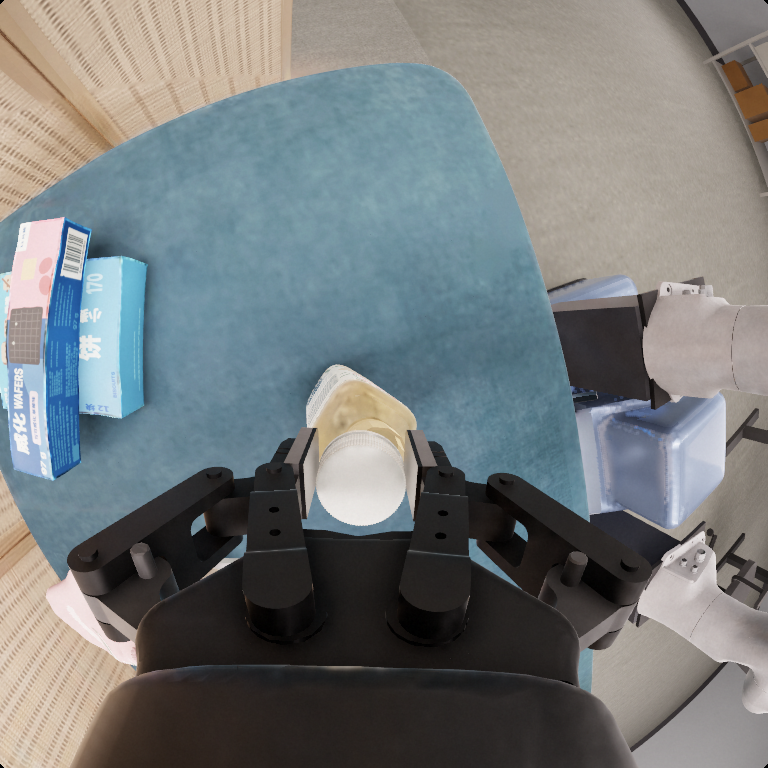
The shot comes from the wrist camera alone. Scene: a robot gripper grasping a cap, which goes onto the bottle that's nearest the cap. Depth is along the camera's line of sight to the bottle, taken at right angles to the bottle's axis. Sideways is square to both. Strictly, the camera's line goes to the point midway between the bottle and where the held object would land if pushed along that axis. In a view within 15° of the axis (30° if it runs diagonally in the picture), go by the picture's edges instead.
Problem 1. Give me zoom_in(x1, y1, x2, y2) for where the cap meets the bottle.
zoom_in(270, 330, 460, 520)
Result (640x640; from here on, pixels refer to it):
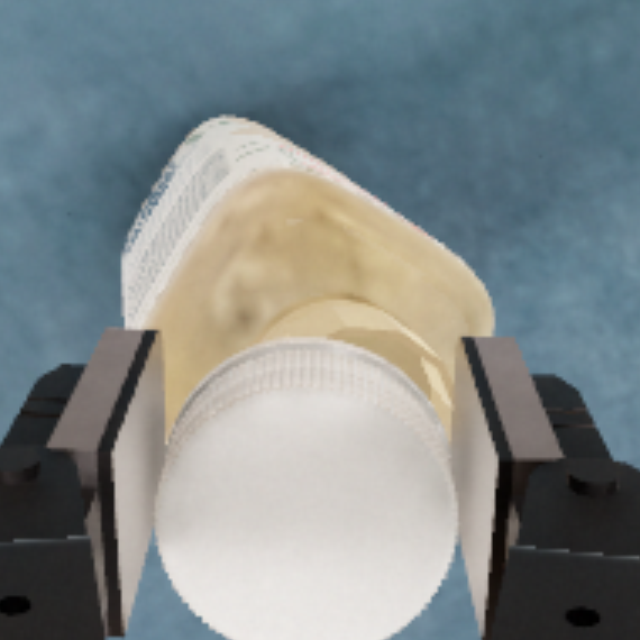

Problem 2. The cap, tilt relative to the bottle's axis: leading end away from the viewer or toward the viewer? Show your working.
Leading end at [307, 475]
10 mm back along its center line: [306, 502]
If it were straight, that would be at [319, 502]
The difference has a component of 5.5 px toward the viewer
At about 7.37 px/mm, that's 5.5 / 7.37 = 0.7 mm
Its tail end leans asin(0.7 / 10) = 4° that way, so its leading end points away from the viewer
Answer: Away

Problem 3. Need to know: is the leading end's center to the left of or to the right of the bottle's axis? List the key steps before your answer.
Leading end at [307, 475], bottle at [360, 428]
Gap along the axis ≈ 23.9 mm
Pushed straight on, it lands at [283, 420]
Its miss has a component of 64.5 px to the left
Scale that way ≈ 6.62 px/mm
Offset = 64.5 / 6.62 = 9.7 mm
Answer: Left

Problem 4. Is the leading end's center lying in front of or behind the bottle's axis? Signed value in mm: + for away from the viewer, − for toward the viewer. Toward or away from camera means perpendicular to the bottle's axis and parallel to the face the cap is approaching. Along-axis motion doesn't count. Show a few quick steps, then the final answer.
Leading end at [307, 475], bottle at [360, 428]
Gap along the axis ≈ 23.9 mm
Pushed straight on, it lands at [283, 420]
Its miss has a component of 43.6 px toward the viewer
Scale that way ≈ 6.21 px/mm
Offset = 43.6 / 6.21 = 7.0 mm
Answer: -7.0

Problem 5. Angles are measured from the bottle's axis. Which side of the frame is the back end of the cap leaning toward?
Left

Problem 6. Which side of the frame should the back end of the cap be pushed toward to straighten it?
Right

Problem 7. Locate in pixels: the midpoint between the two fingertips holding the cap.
[307, 424]

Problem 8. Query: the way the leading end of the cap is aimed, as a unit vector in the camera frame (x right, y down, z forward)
[-0.05, -0.12, 0.99]

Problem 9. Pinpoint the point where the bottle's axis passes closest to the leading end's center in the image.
[395, 482]

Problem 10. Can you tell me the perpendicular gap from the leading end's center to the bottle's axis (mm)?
12.0
